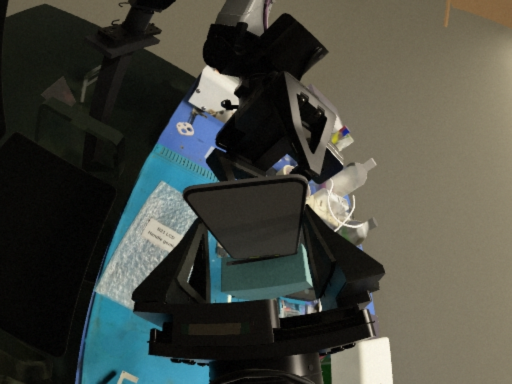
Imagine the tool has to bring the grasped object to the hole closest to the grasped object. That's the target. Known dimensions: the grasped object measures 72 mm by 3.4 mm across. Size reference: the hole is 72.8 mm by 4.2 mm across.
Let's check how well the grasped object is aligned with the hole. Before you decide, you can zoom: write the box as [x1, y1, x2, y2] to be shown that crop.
[50, 90, 340, 380]
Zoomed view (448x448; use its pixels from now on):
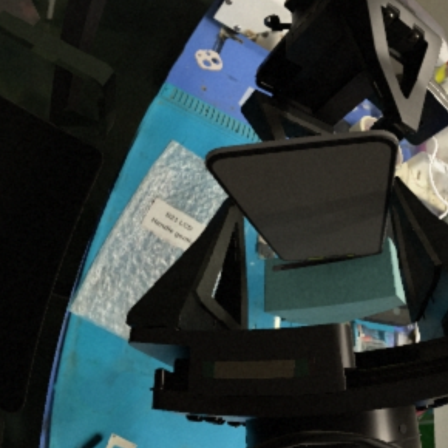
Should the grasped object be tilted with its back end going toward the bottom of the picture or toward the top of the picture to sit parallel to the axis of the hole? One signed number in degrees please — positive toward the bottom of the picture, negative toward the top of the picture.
-3
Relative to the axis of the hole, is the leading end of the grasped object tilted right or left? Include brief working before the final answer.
Leading end at [331, 256]
50 mm back along its center line: [324, 233]
If it were straight, that would be at [302, 231]
The difference has a component of 20.6 px right
At about 1.6 px/mm, that's 20.6 / 1.6 = 12.9 mm
Its back end leans asin(12.9 / 50) = 15° that way, so its leading end points left
=> left
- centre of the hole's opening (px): [324, 260]
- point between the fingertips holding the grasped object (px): [312, 195]
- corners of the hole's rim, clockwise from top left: [280, 265], [372, 249], [372, 254], [280, 270]
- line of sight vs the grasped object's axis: 16°
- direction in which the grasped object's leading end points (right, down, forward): [0.12, 0.52, 0.84]
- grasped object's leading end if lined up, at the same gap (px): [320, 257]
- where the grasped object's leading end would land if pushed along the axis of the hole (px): [335, 259]
